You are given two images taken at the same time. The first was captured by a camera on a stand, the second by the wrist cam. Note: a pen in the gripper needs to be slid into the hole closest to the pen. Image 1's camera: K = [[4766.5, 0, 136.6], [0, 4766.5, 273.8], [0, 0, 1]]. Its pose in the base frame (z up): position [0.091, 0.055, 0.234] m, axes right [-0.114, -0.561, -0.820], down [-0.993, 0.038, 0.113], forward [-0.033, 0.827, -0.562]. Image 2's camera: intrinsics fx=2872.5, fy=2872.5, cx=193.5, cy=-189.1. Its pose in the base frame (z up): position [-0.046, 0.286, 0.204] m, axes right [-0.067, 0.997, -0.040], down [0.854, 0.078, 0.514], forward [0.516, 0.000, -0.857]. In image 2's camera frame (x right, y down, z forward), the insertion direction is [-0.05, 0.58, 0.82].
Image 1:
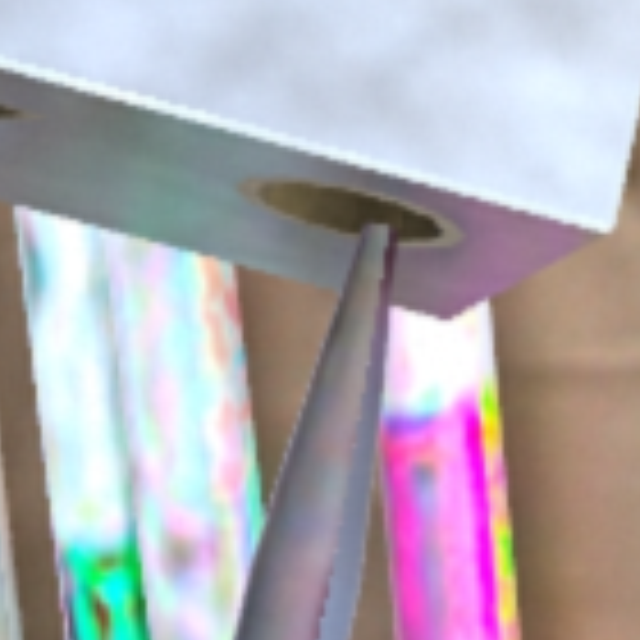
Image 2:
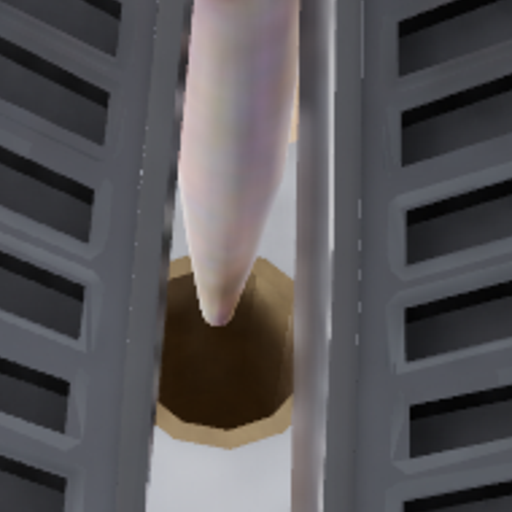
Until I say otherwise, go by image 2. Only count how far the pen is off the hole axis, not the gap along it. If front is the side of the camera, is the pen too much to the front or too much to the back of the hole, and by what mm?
Too much to the back, 2.4 mm.

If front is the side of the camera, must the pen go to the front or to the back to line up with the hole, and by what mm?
To the front, 2.4 mm.

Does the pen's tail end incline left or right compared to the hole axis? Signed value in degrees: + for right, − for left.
-1

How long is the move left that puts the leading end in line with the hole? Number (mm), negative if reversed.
-0.5

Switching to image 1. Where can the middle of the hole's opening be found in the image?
(349, 212)

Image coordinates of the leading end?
(381, 228)

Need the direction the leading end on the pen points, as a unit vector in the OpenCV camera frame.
[0.22, -0.95, 0.21]

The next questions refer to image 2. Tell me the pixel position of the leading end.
(217, 312)

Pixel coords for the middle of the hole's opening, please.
(220, 346)

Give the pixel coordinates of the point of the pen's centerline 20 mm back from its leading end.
(230, 172)

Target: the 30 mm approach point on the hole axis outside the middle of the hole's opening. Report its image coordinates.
(247, 129)

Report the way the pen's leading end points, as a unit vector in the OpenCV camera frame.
[-0.03, 0.57, 0.82]

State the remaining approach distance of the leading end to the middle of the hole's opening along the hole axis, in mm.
0.3 mm

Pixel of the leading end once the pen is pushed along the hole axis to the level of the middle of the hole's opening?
(217, 313)

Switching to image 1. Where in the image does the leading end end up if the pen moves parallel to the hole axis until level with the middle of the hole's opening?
(382, 223)
